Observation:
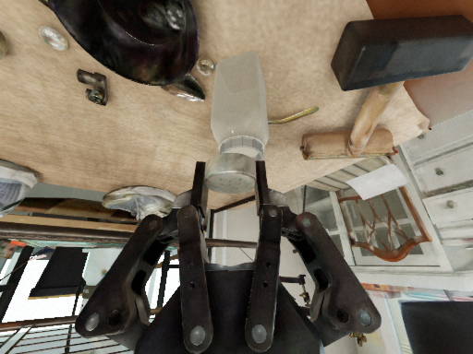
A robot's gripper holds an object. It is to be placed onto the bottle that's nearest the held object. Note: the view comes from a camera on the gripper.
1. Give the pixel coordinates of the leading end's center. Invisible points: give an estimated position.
x=230, y=166
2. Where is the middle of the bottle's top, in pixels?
x=241, y=158
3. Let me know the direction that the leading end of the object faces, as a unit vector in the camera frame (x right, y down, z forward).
[-0.02, -0.88, 0.47]
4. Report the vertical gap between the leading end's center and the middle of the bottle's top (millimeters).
7.9
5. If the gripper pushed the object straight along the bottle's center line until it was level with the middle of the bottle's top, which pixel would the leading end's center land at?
x=231, y=158
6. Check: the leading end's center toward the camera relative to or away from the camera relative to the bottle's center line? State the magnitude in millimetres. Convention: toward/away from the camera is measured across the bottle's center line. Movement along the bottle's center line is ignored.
0.2 mm toward
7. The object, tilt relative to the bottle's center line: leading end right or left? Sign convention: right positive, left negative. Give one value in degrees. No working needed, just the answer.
-1
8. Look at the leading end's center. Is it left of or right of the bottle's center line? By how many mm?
8.6 mm left
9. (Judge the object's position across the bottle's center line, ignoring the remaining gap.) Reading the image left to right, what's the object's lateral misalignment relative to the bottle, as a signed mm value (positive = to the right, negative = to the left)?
-8.6 mm
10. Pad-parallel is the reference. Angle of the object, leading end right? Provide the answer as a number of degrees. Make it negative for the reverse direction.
0
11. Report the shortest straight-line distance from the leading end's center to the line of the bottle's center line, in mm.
8.6
